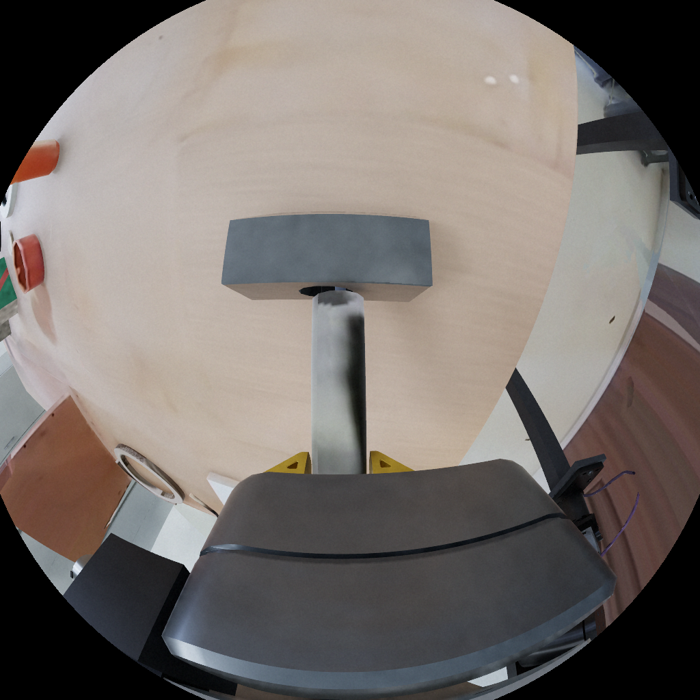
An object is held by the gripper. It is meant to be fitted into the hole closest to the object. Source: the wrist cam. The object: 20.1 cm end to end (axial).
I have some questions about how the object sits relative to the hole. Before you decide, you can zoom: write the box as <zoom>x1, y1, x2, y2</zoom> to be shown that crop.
<zoom>200, 230, 480, 510</zoom>
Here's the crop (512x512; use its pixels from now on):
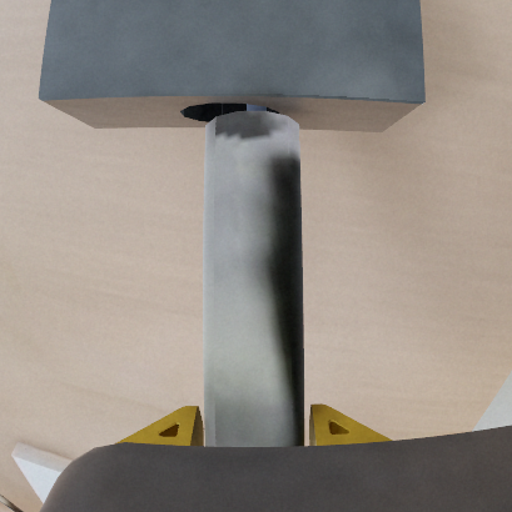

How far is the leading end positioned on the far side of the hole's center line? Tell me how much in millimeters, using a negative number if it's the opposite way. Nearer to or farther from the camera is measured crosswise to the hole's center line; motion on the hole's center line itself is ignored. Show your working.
Leading end at x=252, y=128, hole at x=230, y=114
Gap along the axis ≈ 4.1 mm
Pushed straight in, it lands at x=253, y=114
Its miss has a component of 0.5 px toward the camera
Scale that way ≈ 0.73 px/mm
Offset = 0.5 / 0.73 = 0.7 mm
Answer: -0.7

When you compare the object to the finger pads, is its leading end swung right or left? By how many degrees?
right, 1°

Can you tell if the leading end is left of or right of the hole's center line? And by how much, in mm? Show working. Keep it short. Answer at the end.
Leading end at x=252, y=128, hole at x=230, y=114
Gap along the axis ≈ 4.1 mm
Pushed straight in, it lands at x=253, y=114
Its miss has a component of 22.8 px right
Scale that way ≈ 3.49 px/mm
Offset = 22.8 / 3.49 = 6.5 mm
Answer: right, 6.5 mm

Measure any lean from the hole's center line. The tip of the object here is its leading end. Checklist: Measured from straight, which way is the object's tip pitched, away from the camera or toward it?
The tip is pitched 11° away from the camera.

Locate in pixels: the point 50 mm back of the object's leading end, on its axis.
x=250, y=306

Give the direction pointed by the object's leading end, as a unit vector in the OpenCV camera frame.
[0.00, -0.98, 0.18]

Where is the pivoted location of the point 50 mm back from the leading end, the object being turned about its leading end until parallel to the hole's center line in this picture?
x=249, y=303

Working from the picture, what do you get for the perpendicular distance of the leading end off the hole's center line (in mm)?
6.6 mm
